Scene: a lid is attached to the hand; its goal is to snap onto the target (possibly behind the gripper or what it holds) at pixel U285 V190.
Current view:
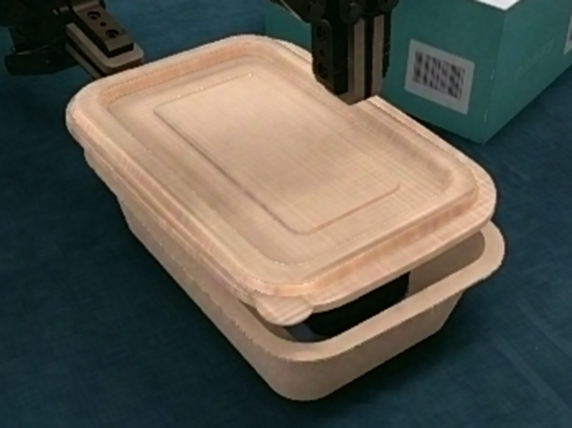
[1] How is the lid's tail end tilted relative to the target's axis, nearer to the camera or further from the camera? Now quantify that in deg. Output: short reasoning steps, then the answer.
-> Leading end at [272, 151]
10 mm back along its center line: [272, 132]
If it were straight, that would be at [273, 132]
The difference has a component of 0.1 px nearer to the camera
At about 1.26 px/mm, that's 0.1 / 1.26 = 0.1 mm
Its tail end leans asin(0.1 / 10) = 1° that way, so its leading end points further from the camera
Answer: 1° nearer
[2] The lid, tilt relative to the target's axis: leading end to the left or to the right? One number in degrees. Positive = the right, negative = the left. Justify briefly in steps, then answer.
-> Leading end at [272, 151]
10 mm back along its center line: [272, 132]
If it were straight, that would be at [273, 132]
The difference has a component of 0.6 px to the left
At about 2.31 px/mm, that's 0.6 / 2.31 = 0.3 mm
Its tail end leans asin(0.3 / 10) = 2° that way, so its leading end points to the right
Answer: 2
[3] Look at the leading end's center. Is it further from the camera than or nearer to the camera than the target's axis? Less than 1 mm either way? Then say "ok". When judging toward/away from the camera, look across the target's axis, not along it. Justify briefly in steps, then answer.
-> Leading end at [272, 151], target at [285, 190]
Gap along the axis ≈ 18.8 mm
Pushed straight on, it lands at [270, 186]
Its miss has a component of 3.0 px further from the camera
Scale that way ≈ 1.33 px/mm
Offset = 3.0 / 1.33 = 2.3 mm
Answer: Further
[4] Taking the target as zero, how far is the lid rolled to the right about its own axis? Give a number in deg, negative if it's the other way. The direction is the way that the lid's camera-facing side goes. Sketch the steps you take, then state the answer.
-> Across its leading end, its midline runs from [139, 205] to [383, 106]
Matched to the target, that would run from [138, 204] to [385, 107]
So it's rolled about 1° to the right
Answer: 1
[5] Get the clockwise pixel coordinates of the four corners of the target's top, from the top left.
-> [60, 136], [283, 67], [536, 250], [289, 383]
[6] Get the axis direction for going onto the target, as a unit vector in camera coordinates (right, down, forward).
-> [-0.08, 0.88, 0.47]
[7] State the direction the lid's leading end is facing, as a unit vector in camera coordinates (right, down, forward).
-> [-0.05, 0.88, 0.48]
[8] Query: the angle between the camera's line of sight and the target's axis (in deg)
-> 54
